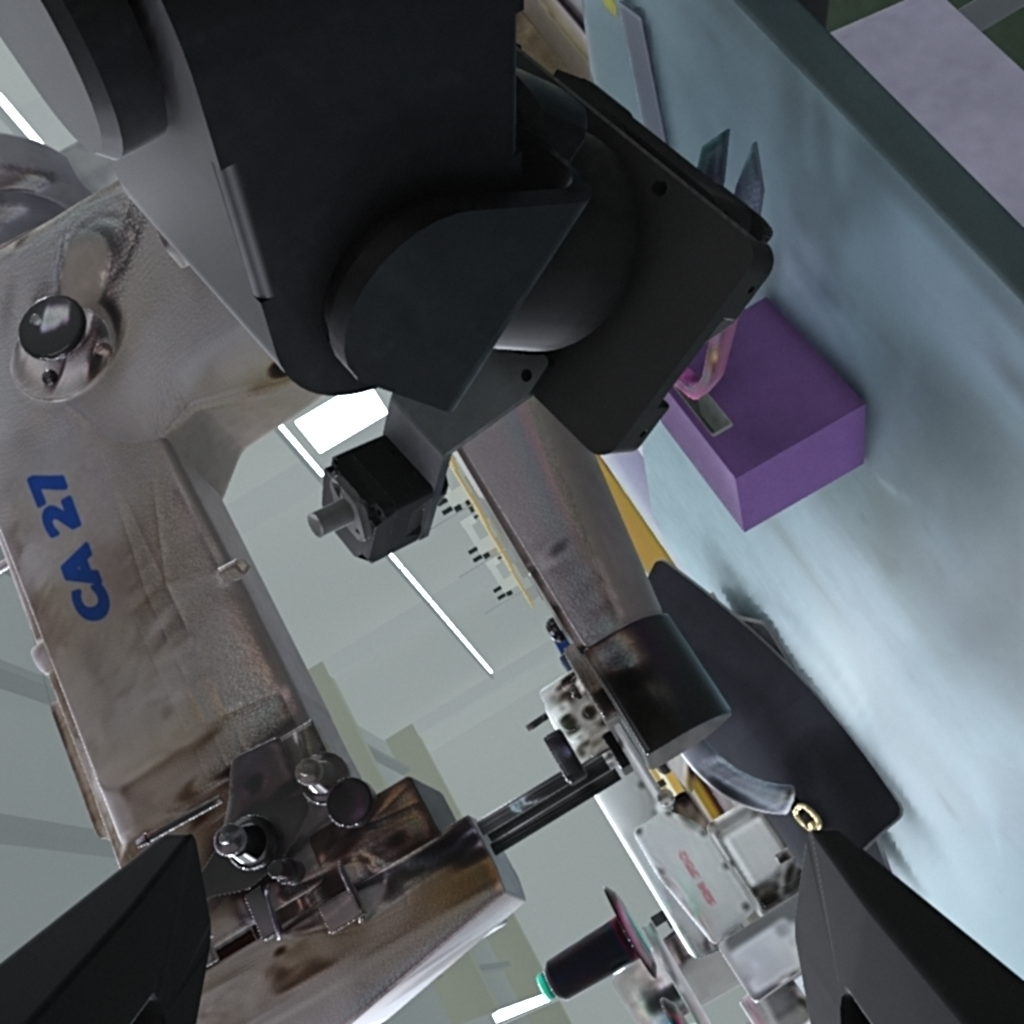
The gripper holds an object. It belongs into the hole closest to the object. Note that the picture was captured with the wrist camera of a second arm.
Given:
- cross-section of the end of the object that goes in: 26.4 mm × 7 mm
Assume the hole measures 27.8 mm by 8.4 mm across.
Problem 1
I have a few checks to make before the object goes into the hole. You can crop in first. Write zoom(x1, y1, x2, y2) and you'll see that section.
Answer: zoom(630, 330, 760, 460)
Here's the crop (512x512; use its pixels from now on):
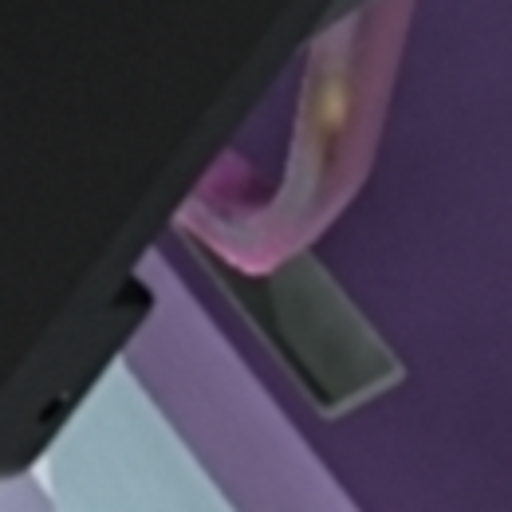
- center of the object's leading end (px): (222, 218)
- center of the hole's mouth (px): (285, 294)
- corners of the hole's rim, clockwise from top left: (175, 223), (248, 182), (398, 368), (323, 411)
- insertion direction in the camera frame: [0.26, 0.49, 0.83]
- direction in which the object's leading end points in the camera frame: [-0.01, 0.60, 0.80]
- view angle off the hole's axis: 36 deg
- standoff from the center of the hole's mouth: 19 mm
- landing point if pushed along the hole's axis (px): (245, 331)
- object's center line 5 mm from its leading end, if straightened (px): (215, 187)
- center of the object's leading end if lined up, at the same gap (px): (263, 180)
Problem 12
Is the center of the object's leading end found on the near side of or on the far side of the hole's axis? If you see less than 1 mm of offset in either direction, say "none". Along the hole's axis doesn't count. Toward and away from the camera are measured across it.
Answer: near side
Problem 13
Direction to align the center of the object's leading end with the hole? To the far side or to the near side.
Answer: far side
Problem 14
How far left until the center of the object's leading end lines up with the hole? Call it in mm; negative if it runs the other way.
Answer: -4
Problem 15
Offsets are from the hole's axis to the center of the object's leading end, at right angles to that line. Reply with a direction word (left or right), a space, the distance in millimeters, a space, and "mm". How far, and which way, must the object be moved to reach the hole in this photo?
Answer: right 4 mm
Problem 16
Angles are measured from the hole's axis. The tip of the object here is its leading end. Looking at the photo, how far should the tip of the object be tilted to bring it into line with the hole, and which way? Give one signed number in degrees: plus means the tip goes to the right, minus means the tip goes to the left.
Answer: 16°
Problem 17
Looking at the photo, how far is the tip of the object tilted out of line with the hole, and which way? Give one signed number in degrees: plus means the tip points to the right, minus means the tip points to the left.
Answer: -16°
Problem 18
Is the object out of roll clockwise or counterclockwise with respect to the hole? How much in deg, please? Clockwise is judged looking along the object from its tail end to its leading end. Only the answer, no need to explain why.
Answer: counterclockwise, 13 deg
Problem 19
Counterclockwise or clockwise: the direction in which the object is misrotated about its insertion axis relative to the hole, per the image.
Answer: counterclockwise
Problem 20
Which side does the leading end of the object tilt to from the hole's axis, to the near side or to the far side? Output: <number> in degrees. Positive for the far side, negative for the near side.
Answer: -5
